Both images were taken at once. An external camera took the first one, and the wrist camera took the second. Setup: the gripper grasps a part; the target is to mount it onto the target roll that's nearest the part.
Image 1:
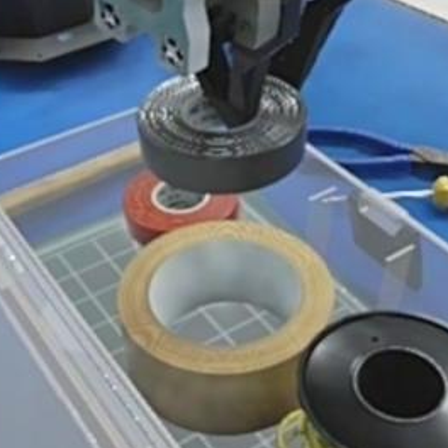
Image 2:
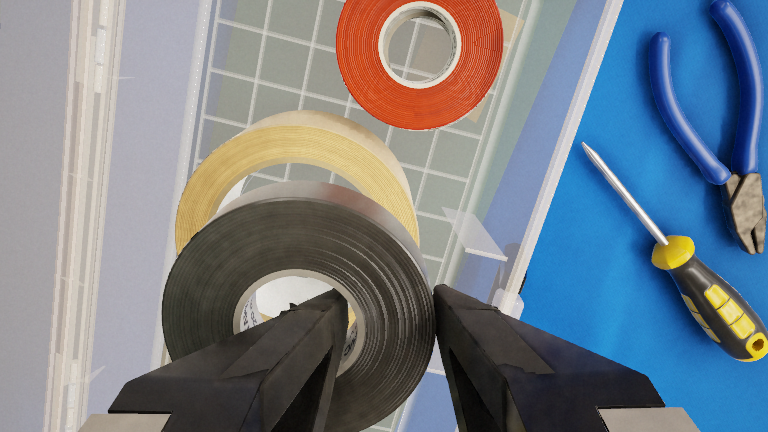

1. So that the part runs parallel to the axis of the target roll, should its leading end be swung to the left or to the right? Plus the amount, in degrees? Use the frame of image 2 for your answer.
1° left

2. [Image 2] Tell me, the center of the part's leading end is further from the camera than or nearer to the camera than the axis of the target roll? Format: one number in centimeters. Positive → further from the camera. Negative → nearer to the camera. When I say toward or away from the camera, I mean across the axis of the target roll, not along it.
-1.6

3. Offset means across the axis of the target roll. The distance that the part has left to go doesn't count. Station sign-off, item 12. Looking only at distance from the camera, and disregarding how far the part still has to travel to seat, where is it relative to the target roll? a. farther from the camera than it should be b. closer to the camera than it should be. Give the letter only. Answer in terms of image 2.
b

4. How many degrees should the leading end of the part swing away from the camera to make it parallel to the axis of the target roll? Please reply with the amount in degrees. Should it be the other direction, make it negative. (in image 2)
0

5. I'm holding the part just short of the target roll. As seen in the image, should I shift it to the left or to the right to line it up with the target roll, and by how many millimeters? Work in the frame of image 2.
To the left, 10 mm

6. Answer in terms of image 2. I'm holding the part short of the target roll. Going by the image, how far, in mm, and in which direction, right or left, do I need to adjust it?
10 mm, left

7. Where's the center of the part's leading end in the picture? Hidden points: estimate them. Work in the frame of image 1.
(223, 145)

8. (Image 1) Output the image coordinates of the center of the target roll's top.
(225, 288)

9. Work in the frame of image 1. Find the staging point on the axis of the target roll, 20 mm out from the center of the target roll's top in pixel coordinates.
(224, 259)

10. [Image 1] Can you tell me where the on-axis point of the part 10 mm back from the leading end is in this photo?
(222, 127)

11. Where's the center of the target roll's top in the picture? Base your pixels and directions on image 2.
(297, 246)

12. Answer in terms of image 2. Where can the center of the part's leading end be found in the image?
(308, 298)

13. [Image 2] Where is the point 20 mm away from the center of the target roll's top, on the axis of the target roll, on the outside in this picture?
(291, 263)

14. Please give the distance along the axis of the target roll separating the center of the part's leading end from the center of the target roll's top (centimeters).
7.5

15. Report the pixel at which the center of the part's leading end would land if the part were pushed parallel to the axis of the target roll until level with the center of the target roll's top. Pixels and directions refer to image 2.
(328, 222)

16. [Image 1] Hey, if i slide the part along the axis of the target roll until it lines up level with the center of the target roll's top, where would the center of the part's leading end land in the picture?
(227, 264)
